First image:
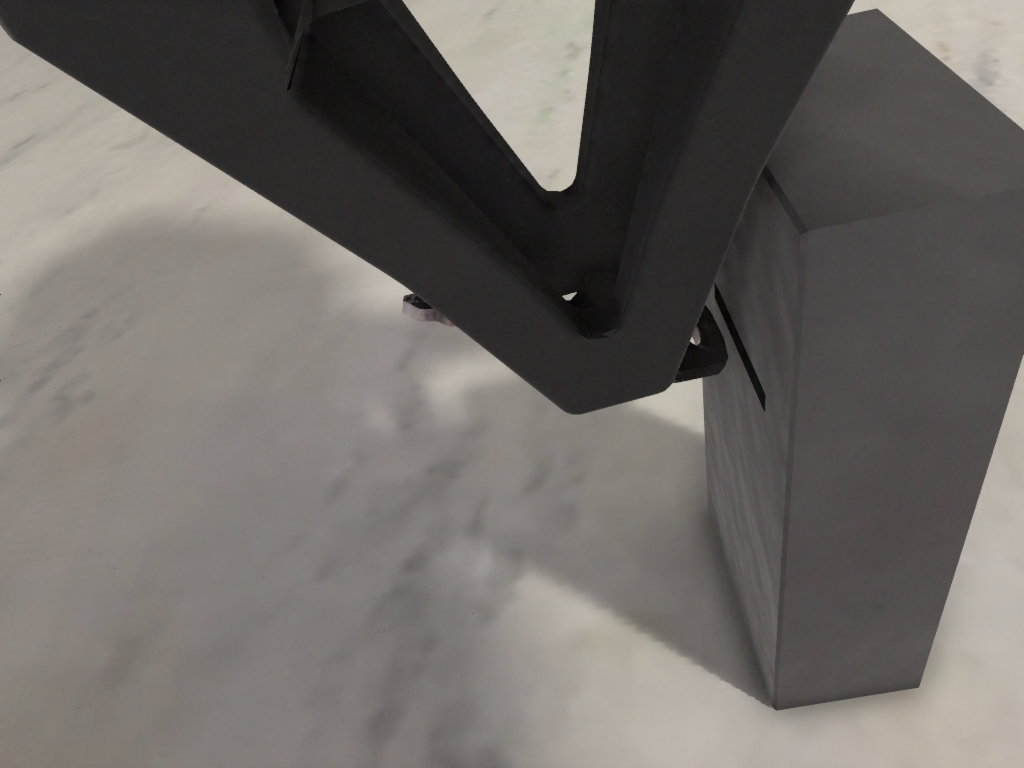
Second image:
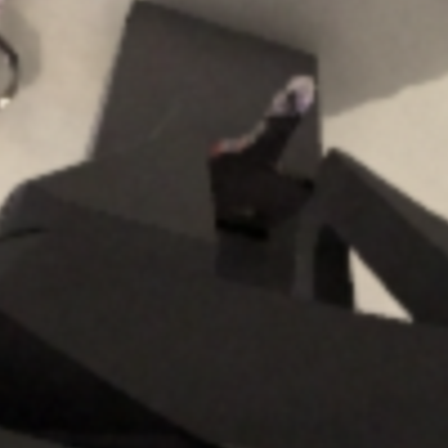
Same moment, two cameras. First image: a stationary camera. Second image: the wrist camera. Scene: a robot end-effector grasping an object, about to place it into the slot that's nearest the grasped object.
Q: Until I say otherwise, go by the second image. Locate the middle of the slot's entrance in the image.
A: (202, 217)
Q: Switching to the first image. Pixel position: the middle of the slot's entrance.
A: (737, 341)
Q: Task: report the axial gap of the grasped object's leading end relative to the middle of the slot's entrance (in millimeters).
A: 2.4
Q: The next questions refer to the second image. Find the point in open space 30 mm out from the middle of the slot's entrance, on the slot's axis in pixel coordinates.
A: (259, 93)
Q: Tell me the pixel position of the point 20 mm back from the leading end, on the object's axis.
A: (254, 164)
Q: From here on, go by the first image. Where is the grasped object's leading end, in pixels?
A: (716, 331)
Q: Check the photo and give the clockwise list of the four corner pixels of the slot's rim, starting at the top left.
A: (714, 279), (765, 394), (765, 413), (714, 298)
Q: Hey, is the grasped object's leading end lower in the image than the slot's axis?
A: no
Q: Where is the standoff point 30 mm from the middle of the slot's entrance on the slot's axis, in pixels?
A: (534, 381)
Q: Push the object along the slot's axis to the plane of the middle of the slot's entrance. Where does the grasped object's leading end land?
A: (732, 328)
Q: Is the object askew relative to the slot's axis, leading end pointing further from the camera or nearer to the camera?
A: further
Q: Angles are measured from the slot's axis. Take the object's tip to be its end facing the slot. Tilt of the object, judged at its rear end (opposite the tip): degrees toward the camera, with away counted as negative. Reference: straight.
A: 15°
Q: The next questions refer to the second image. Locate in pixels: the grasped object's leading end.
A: (220, 214)
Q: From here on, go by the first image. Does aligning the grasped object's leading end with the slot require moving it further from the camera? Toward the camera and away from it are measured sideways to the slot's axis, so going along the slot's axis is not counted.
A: no
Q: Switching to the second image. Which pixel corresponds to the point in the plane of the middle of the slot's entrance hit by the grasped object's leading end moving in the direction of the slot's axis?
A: (216, 223)
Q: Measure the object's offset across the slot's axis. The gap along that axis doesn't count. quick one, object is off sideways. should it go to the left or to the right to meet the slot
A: to the left
